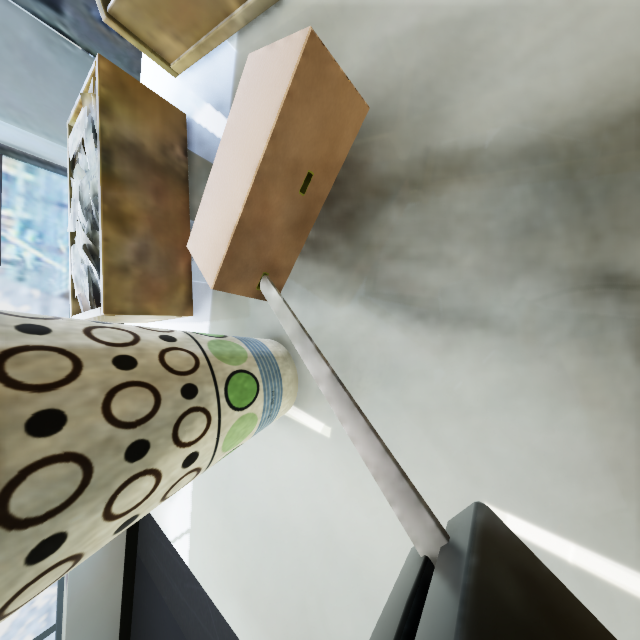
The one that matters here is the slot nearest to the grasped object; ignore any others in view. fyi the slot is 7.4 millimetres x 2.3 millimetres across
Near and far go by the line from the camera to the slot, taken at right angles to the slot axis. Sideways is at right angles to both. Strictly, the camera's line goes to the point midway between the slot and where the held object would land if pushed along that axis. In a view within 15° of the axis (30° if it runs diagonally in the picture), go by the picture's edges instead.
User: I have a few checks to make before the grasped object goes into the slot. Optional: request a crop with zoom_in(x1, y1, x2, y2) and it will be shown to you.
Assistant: zoom_in(240, 240, 340, 340)
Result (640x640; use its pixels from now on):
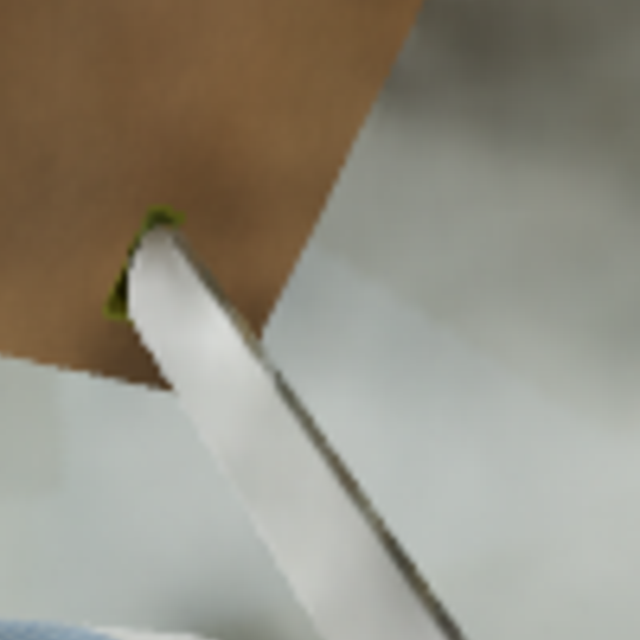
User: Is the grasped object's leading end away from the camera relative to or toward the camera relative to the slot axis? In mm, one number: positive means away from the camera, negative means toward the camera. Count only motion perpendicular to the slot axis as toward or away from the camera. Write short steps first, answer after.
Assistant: Leading end at [143, 255], slot at [142, 264]
Gap along the axis ≈ 6.3 mm
Pushed straight in, it lands at [104, 212]
Its miss has a component of 64.7 px toward the camera
Scale that way ≈ 13.32 px/mm
Offset = 64.7 / 13.32 = 4.9 mm
Answer: -4.9
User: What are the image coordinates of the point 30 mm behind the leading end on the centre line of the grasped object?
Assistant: [333, 548]
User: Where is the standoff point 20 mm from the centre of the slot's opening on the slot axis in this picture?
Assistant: [279, 414]
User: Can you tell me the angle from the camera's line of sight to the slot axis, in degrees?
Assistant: 35 degrees
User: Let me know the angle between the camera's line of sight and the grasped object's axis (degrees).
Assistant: 33 degrees
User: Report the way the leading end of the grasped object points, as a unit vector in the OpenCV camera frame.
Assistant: [-0.47, -0.59, 0.66]
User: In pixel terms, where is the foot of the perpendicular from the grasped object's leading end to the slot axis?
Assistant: [182, 308]
